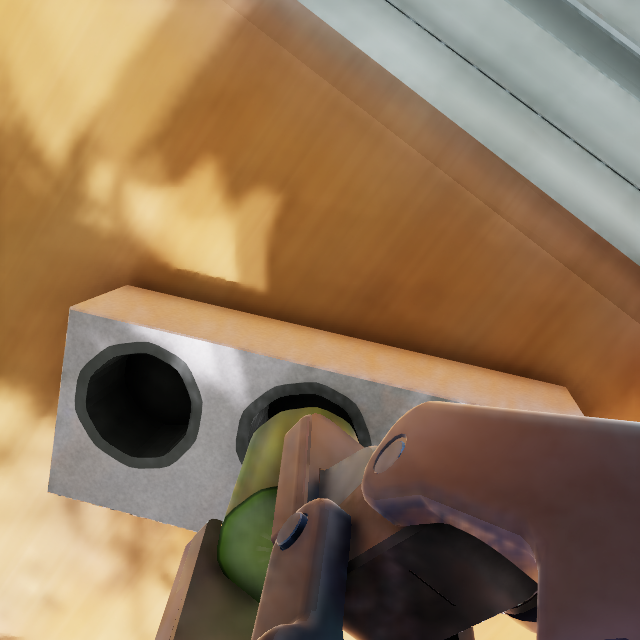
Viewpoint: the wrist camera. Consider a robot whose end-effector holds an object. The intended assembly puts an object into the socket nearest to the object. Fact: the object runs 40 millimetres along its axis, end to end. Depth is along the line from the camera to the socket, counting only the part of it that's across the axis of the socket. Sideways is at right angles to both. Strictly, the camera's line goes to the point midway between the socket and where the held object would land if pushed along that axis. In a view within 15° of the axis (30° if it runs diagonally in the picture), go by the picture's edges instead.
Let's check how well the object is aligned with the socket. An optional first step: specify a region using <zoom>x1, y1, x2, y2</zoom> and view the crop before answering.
<zoom>190, 330, 460, 600</zoom>
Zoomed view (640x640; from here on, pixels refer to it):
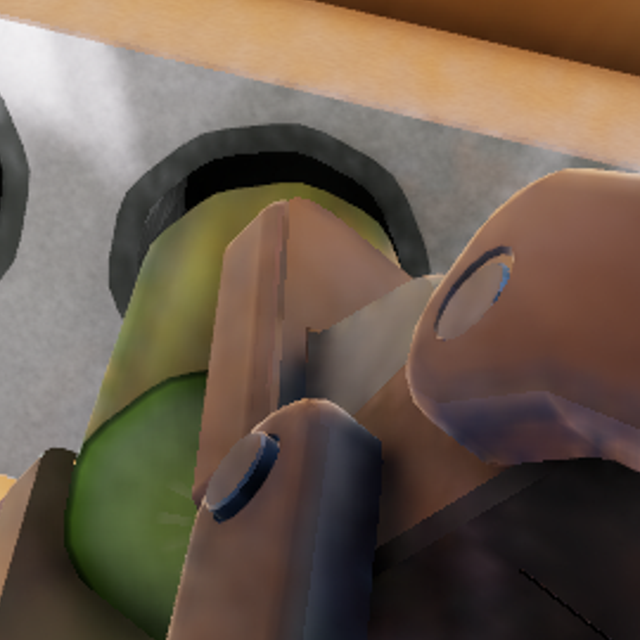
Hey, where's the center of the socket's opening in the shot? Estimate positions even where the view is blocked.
(269, 277)
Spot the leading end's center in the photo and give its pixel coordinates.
(274, 312)
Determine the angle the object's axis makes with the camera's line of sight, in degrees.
24 deg
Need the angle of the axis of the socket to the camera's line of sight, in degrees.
24 deg
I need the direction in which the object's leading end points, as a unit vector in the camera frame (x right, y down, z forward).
[0.03, -0.22, 0.98]
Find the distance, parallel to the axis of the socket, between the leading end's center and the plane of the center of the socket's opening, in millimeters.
8.8 mm
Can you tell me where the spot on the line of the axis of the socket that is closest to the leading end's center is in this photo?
(254, 311)
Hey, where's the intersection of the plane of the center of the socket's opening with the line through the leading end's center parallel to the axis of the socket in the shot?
(288, 278)
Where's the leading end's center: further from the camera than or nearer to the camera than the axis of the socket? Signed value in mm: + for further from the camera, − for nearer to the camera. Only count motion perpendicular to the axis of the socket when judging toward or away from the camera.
-0.7
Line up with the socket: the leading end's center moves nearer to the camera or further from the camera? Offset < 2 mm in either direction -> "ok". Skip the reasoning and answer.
ok
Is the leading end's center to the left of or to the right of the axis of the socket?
Right
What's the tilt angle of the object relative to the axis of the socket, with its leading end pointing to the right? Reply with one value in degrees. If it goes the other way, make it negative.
-6
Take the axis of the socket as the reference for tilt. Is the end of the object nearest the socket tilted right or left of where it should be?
left
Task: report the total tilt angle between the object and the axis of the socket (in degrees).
6 deg
